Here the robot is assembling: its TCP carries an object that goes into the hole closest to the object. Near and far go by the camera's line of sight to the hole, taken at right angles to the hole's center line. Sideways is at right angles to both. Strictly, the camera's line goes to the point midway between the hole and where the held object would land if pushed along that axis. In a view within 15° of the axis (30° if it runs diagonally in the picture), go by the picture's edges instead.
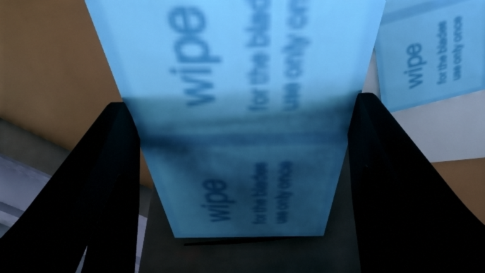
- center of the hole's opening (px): (252, 240)
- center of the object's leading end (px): (248, 236)
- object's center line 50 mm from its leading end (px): (243, 145)
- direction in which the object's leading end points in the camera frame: [0.04, 0.64, 0.77]
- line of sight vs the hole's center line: 26 degrees
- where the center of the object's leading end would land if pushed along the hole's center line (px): (252, 245)

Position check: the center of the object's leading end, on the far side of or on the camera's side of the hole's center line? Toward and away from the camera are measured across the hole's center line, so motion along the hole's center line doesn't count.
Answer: camera's side

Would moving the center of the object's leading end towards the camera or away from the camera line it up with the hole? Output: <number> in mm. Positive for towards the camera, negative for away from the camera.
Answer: -1.9

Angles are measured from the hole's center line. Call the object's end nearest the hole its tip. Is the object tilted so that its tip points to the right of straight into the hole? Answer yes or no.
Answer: no
